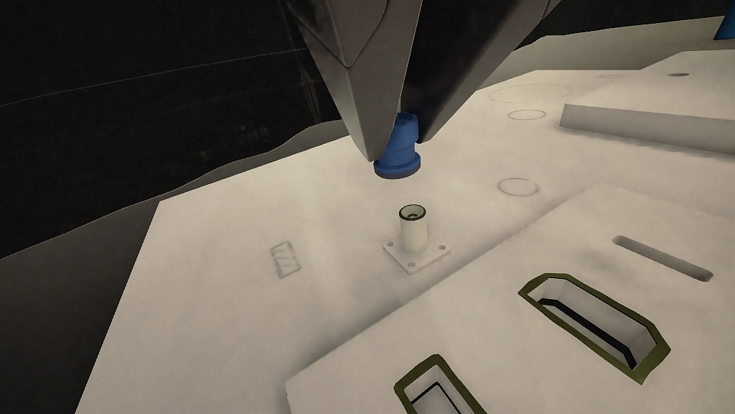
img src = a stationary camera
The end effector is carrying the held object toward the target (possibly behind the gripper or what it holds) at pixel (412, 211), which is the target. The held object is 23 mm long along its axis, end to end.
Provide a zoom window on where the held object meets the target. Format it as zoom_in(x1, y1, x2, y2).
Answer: zoom_in(340, 90, 490, 240)
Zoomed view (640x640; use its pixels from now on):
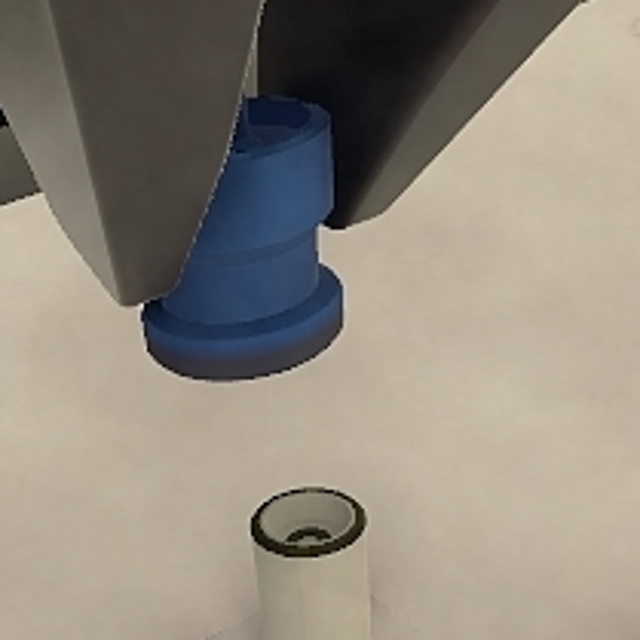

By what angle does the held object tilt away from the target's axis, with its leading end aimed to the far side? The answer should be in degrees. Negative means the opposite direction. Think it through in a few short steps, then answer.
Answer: Leading end at [244, 336]
10 mm back along its center line: [231, 205]
If it were straight, that would be at [229, 205]
The difference has a component of 0.5 px to the near side
At about 5.06 px/mm, that's 0.5 / 5.06 = 0.1 mm
Its top leans asin(0.1 / 10) = 1° that way, so its leading end points to the far side
Final answer: 1

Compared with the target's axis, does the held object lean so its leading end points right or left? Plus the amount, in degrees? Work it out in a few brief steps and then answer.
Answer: Leading end at [244, 336]
10 mm back along its center line: [231, 205]
If it were straight, that would be at [229, 205]
The difference has a component of 1.7 px right
At about 14.72 px/mm, that's 1.7 / 14.72 = 0.1 mm
Its top leans asin(0.1 / 10) = 1° that way, so its leading end points left
Final answer: left, 1°

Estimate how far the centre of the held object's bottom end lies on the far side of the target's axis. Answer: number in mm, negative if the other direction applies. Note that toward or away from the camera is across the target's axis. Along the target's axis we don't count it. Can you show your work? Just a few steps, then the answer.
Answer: Leading end at [244, 336], target at [306, 517]
Gap along the axis ≈ 12.2 mm
Pushed straight on, it lands at [260, 473]
Its miss has a component of 48.7 px to the far side
Scale that way ≈ 7.38 px/mm
Offset = 48.7 / 7.38 = 6.6 mm
Final answer: 6.6
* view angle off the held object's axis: 63°
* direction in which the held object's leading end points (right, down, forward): [0.16, 0.81, 0.57]
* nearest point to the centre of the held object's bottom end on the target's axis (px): [293, 373]
